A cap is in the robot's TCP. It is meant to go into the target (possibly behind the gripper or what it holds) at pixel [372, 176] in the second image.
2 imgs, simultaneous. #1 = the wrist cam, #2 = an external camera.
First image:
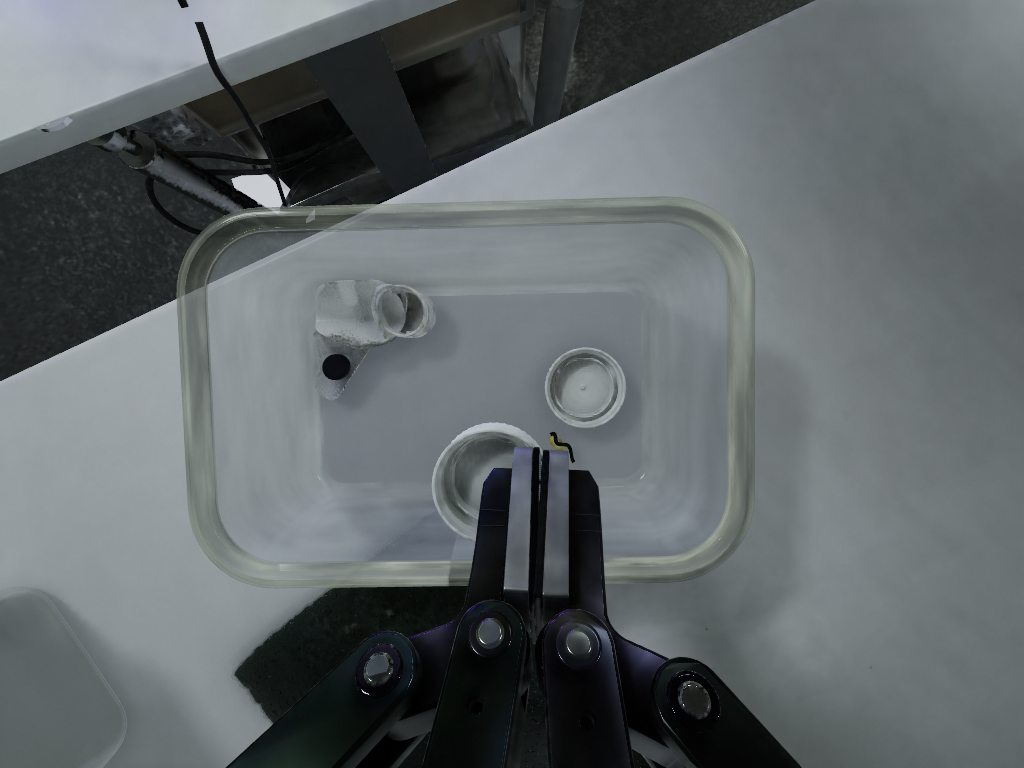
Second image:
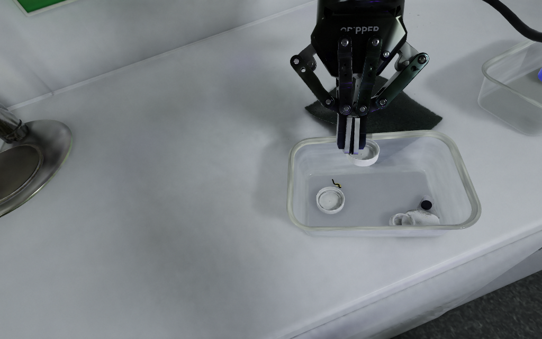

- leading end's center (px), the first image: [494, 475]
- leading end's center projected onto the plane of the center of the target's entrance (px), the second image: [361, 159]
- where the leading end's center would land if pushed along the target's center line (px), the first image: [495, 470]
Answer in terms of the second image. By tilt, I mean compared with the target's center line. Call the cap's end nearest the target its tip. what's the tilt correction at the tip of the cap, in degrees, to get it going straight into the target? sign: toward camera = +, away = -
-4°
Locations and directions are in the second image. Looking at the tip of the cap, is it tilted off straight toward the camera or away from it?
Toward
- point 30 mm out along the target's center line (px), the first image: [449, 406]
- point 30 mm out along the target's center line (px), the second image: [376, 157]
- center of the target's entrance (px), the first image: [465, 397]
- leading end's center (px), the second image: [362, 155]
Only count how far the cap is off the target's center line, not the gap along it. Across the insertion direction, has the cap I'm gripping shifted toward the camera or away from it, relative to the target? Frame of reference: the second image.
It has shifted away from the camera.
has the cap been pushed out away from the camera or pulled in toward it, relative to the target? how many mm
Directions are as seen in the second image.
pushed out away from the camera, 19.7 mm
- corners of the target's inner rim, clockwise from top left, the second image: [291, 140], [447, 130], [485, 224], [289, 227]
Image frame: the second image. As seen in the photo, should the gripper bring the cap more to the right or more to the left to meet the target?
It should bring it more to the right.
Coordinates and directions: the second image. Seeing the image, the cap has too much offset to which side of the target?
The left
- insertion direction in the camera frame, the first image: [0.02, -0.04, 1.00]
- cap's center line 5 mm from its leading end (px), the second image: [362, 151]
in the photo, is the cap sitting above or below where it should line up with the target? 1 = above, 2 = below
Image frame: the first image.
2
